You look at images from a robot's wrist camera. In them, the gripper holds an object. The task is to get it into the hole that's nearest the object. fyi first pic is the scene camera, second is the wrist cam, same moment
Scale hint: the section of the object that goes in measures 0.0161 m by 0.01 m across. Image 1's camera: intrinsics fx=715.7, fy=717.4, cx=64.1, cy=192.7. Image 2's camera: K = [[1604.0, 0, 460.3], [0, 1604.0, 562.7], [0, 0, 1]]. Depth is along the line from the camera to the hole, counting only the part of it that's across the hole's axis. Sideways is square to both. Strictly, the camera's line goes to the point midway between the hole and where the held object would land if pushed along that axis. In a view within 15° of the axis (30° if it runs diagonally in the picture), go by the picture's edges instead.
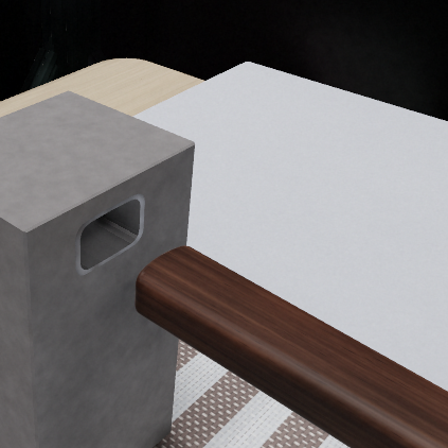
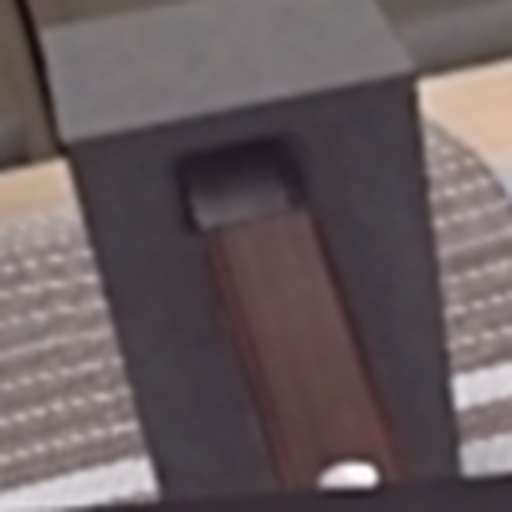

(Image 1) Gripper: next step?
Move the object 3 mm toward the top of the picture and 3 mm nearer to the camera. Then guide it straight in.
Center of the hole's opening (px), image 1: (111, 233)
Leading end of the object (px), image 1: (155, 273)
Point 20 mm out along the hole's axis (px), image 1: (188, 277)
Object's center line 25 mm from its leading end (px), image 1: (262, 338)
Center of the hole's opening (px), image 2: (241, 183)
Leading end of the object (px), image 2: (264, 247)
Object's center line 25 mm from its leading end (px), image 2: (296, 343)
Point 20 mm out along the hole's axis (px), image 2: (265, 250)
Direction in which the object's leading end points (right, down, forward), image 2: [-0.25, -0.62, 0.74]
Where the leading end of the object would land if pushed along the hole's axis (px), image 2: (250, 208)
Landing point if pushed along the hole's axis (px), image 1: (112, 249)
